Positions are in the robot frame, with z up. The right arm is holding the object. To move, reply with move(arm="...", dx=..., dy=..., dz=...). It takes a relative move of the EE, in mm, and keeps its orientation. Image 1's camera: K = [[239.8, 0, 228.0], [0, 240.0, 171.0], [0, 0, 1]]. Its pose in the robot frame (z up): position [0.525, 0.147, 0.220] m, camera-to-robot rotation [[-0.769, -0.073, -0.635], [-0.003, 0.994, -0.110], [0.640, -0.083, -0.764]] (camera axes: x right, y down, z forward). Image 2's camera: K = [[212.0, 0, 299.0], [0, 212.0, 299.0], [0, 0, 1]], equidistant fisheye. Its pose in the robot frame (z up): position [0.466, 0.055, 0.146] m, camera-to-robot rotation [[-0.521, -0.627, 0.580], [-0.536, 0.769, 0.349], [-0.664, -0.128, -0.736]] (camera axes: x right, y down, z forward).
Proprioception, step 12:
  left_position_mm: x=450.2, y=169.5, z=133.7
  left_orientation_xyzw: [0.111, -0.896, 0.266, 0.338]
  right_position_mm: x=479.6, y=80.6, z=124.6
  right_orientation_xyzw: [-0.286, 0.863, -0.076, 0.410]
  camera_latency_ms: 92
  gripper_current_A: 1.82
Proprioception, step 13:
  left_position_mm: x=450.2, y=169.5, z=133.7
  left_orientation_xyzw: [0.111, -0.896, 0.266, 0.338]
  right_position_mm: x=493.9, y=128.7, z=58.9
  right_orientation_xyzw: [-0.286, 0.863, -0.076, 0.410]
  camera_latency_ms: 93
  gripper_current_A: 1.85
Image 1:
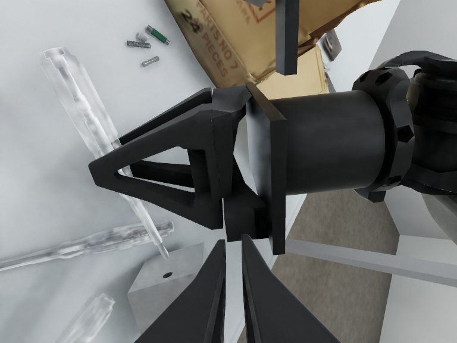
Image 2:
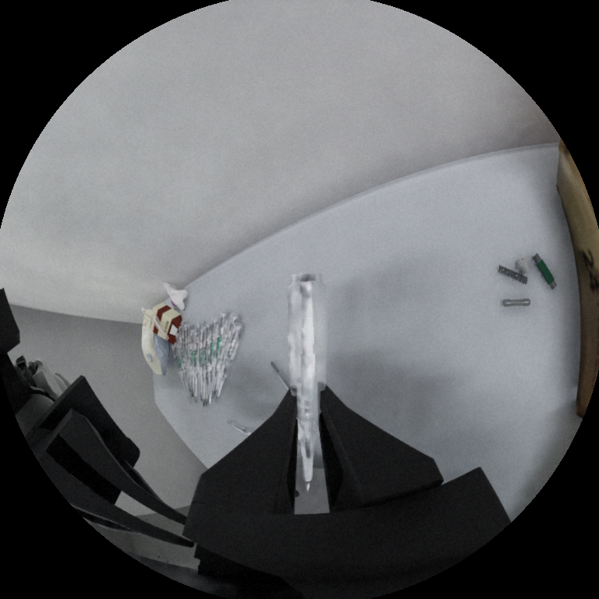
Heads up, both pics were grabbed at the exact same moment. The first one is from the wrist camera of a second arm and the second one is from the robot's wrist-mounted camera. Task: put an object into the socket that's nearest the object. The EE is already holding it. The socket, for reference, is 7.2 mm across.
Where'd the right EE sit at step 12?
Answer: x=479.6, y=80.6, z=124.6

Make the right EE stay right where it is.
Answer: move(arm="right", dx=0.0, dy=0.0, dz=0.0)
